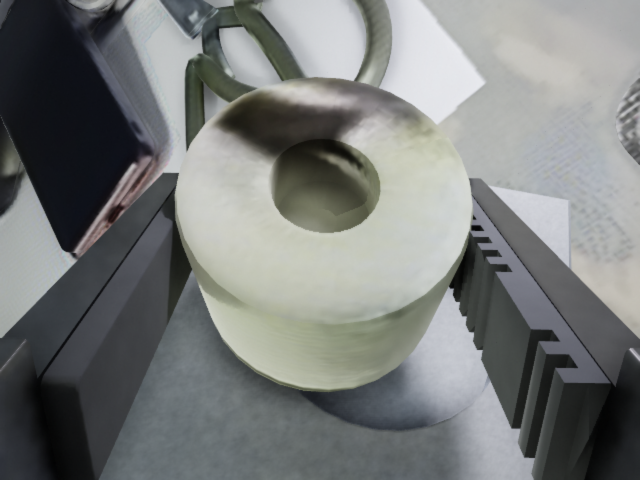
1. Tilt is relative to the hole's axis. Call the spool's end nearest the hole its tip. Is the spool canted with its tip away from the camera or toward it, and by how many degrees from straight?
Tip away from the camera, 5°
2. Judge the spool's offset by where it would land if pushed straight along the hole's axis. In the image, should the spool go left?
No
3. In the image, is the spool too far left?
Yes
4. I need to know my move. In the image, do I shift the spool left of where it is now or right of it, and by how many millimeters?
Right of it, 12 mm
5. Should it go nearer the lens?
Yes
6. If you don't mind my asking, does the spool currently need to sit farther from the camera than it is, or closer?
closer
